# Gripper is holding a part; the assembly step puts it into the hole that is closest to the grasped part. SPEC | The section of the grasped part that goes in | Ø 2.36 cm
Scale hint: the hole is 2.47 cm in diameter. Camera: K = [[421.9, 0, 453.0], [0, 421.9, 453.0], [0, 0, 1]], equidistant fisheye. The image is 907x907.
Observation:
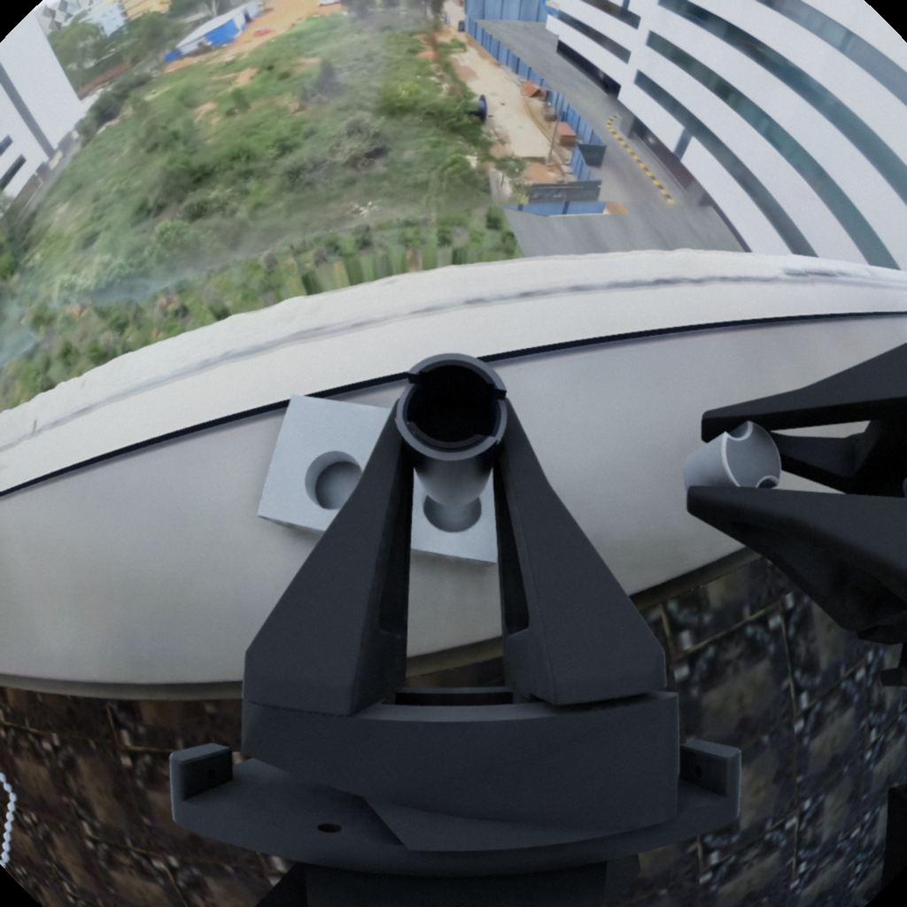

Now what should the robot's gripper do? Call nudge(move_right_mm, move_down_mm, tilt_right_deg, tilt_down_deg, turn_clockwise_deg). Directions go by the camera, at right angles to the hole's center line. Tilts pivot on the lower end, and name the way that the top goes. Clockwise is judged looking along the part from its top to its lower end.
nudge(0.1, 5.1, 1, -2, 0)
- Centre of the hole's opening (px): [453, 501]
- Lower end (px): [453, 472]
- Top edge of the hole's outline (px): [453, 471]
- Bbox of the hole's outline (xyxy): [421, 471, 484, 532]
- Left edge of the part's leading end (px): [419, 472]
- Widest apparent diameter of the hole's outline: 63 px
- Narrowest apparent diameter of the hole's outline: 61 px
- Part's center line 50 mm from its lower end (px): [451, 421]
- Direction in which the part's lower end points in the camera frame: [0.01, 0.27, 0.96]
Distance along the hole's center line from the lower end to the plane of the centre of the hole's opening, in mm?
Unclear from nearly end-on: roughly 14 to 32 mm. A look from the side would settle it.
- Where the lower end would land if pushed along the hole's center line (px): [452, 488]
